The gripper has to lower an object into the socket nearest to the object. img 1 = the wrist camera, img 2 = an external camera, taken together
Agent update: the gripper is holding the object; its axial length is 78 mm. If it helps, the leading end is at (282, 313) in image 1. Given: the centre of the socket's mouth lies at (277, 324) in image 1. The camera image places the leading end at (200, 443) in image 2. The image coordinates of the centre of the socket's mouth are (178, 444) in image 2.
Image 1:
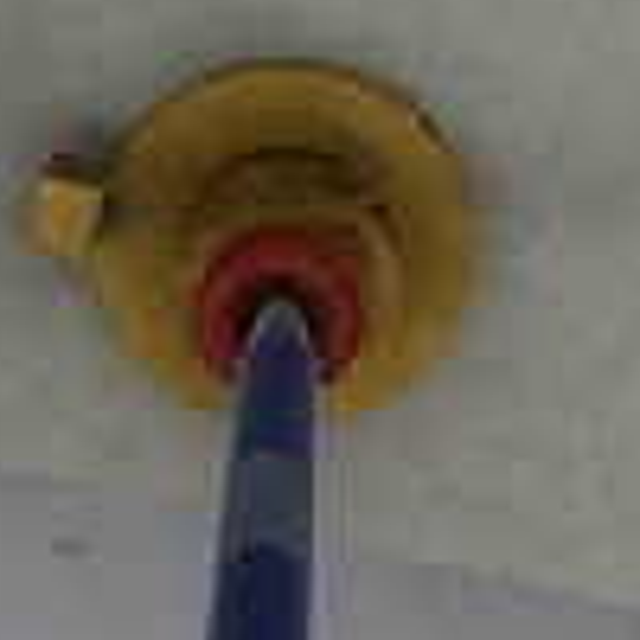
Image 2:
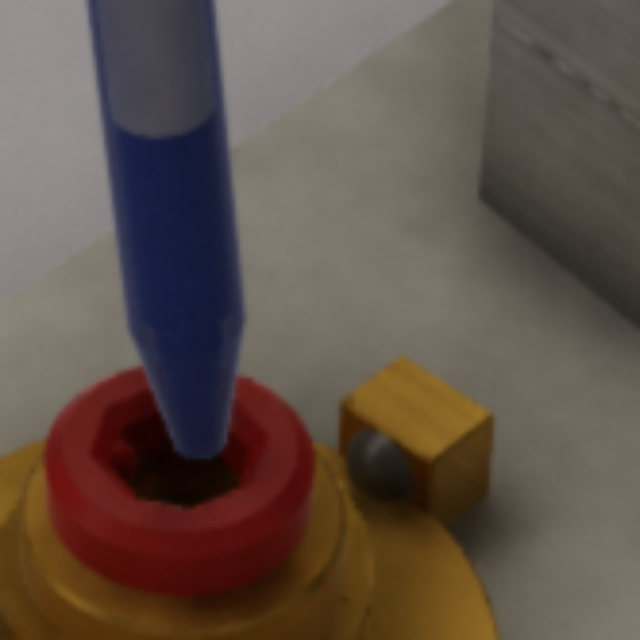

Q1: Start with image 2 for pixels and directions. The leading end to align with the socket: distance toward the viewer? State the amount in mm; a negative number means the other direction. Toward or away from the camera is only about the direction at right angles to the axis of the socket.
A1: -1.5

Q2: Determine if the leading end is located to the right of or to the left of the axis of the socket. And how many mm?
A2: Right, 1.4 mm

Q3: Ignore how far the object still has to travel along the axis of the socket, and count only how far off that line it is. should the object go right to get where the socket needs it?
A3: no

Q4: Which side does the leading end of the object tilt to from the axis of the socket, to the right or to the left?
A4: Right

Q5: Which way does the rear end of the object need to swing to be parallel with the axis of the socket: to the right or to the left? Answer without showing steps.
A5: Right

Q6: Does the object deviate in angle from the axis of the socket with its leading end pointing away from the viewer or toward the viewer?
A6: Toward

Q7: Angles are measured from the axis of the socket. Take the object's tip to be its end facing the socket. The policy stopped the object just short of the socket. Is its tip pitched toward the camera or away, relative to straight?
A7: Its tip is pitched toward the camera.

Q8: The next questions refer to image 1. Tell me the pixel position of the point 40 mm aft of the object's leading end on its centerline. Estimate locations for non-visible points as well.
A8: (262, 580)

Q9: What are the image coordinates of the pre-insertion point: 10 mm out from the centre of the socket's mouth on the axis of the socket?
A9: (272, 368)

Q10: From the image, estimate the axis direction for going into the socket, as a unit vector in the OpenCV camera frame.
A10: [-0.01, -0.22, 0.97]

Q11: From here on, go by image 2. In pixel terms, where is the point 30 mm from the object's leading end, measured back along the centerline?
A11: (159, 78)

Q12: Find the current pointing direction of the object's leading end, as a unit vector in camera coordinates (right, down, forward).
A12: [0.14, 0.82, 0.55]

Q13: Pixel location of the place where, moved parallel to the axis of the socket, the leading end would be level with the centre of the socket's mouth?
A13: (200, 461)

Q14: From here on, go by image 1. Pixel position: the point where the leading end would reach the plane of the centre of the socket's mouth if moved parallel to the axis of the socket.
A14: (282, 306)

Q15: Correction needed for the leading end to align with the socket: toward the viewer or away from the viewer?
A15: Away

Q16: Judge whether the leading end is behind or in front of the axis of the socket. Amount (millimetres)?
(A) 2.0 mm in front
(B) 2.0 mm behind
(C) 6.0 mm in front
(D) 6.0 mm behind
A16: A

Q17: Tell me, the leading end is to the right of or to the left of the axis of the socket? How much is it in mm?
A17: Right, 0.4 mm

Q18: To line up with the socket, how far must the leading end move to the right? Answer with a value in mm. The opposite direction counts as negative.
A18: -0.4

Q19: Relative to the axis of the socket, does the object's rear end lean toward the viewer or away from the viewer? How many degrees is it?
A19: Away, 6°

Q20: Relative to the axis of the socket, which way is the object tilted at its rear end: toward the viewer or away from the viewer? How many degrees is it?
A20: Away, 6°
